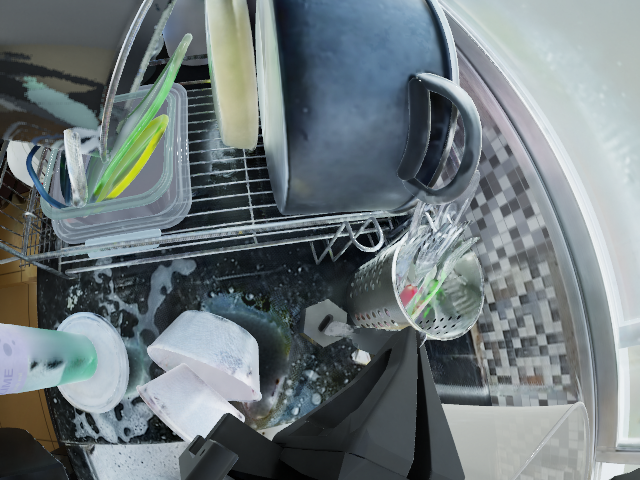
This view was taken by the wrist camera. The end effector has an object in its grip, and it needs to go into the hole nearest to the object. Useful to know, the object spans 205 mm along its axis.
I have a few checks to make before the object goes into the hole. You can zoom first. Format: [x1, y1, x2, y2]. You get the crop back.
[260, 270, 360, 370]
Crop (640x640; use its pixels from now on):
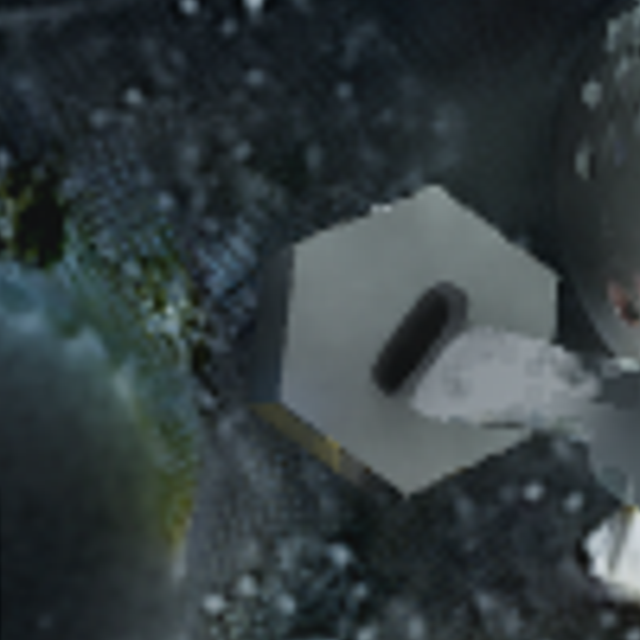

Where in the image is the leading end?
(438, 367)

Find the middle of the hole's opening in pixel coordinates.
(421, 339)

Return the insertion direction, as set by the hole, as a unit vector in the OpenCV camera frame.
[-0.25, 0.33, 0.91]

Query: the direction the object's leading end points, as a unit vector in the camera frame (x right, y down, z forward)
[-0.16, 0.25, 0.95]

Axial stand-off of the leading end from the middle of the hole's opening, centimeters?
Can't tell exactly at this size: about 0 to 1.2 cm. A closer look would help.

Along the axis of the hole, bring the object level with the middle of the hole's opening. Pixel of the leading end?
(433, 368)

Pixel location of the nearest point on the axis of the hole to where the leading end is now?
(426, 337)

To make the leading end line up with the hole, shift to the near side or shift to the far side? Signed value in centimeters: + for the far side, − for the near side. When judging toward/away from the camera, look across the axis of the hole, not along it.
-0.1

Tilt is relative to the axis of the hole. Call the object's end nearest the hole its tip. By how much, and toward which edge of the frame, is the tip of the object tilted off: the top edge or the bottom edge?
4° toward the top edge

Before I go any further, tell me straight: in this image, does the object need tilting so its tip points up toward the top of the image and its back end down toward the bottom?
No

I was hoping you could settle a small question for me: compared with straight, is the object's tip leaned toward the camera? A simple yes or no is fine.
No

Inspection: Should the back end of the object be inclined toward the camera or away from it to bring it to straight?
The back end should be inclined 6° away from the camera.
